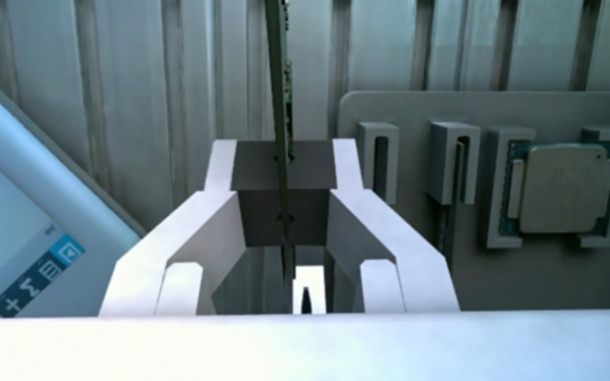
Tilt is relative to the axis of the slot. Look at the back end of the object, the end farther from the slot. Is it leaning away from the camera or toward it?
Toward it

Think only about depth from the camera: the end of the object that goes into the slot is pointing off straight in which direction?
Away from the camera

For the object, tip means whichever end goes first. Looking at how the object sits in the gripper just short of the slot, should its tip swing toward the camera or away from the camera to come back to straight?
Its tip should swing 10.8° toward the camera.

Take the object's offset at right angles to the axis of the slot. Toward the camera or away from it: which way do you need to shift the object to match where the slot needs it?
Toward

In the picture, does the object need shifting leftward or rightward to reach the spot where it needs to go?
It needs shifting rightward.

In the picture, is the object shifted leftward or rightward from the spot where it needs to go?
It's shifted leftward.
